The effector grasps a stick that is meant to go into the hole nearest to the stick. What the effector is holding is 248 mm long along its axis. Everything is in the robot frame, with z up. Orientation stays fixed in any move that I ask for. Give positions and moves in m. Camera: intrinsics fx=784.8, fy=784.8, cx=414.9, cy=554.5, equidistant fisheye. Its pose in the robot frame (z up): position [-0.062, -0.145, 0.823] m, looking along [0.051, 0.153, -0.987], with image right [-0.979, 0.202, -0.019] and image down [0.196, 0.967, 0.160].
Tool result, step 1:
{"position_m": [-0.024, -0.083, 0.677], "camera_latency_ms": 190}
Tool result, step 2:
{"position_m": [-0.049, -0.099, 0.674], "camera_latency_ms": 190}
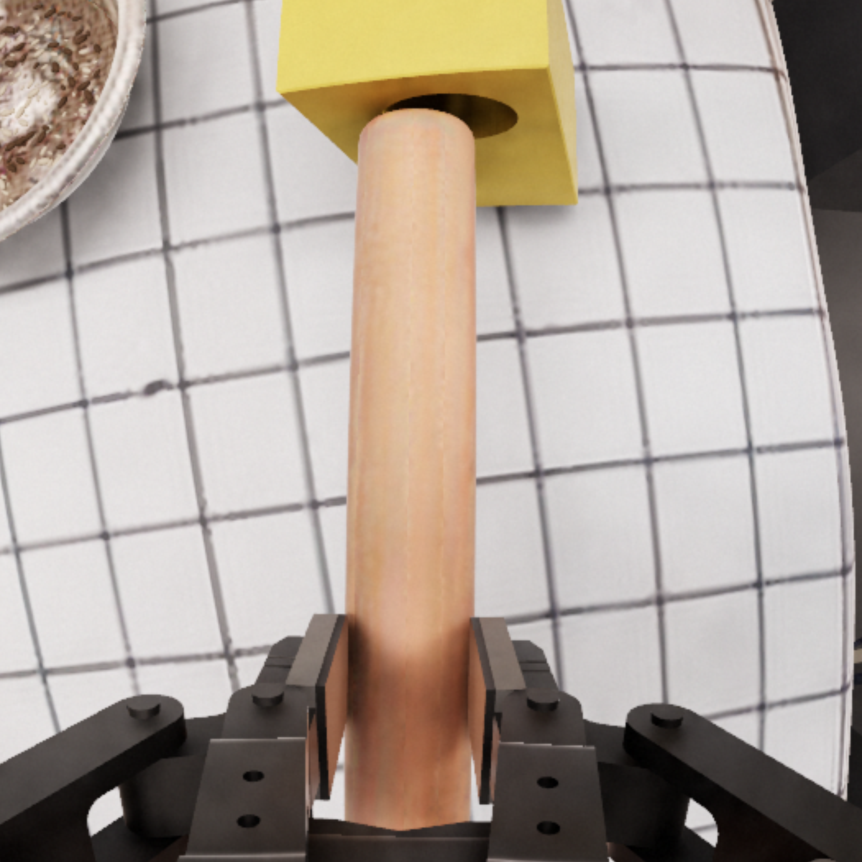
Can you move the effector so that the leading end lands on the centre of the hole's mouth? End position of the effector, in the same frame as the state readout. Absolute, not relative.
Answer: [-0.057, -0.101, 0.673]
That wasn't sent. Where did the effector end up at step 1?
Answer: [-0.024, -0.083, 0.677]
